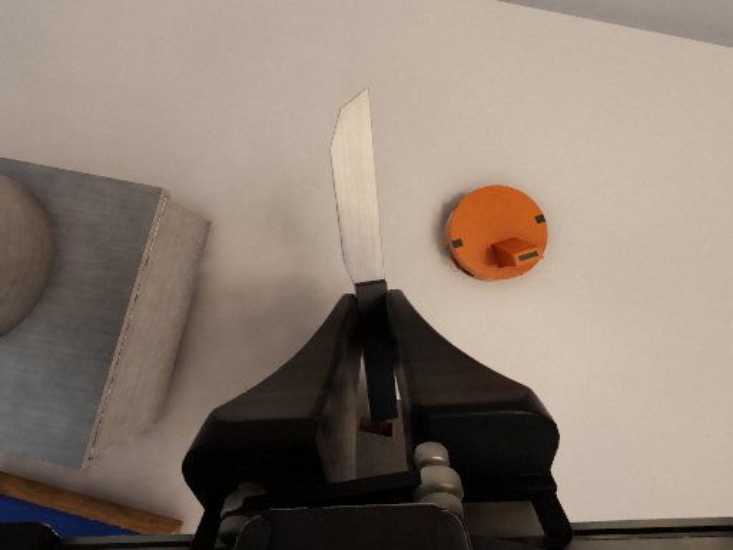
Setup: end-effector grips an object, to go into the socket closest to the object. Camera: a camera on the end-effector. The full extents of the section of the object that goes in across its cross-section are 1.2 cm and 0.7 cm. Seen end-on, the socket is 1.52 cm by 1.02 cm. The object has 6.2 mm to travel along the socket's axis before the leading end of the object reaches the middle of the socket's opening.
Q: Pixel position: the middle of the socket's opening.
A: [375, 426]

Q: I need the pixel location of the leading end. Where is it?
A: [383, 415]

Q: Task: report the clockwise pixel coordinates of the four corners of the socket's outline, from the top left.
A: [360, 416], [392, 422], [393, 437], [358, 430]

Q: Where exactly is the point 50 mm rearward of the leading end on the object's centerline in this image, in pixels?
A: [372, 310]

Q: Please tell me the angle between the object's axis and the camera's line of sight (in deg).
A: 49°

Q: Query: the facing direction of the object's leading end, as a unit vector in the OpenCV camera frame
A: [0.10, 0.96, 0.27]

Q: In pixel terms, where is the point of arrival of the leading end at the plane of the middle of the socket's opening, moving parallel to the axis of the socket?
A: [380, 428]

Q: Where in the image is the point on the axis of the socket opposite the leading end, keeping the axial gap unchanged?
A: [378, 413]

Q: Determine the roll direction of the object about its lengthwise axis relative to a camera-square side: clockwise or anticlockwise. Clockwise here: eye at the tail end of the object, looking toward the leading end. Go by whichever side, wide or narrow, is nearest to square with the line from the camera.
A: Anticlockwise

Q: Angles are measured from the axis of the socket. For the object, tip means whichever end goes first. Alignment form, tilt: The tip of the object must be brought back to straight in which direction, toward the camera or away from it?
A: The tip must be brought back 10° toward the camera.

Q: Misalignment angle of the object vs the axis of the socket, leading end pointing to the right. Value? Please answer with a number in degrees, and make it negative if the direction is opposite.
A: 14

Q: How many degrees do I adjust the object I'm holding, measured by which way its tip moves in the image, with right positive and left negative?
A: -14°

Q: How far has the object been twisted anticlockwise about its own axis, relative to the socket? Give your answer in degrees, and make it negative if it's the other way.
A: 13

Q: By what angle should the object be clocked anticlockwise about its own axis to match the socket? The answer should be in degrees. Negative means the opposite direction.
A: -13

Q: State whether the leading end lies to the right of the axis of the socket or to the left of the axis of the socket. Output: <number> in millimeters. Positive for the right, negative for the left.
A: 2.2

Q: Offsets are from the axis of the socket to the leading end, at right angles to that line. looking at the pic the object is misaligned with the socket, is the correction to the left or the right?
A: to the left

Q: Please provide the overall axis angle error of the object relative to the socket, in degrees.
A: 17°
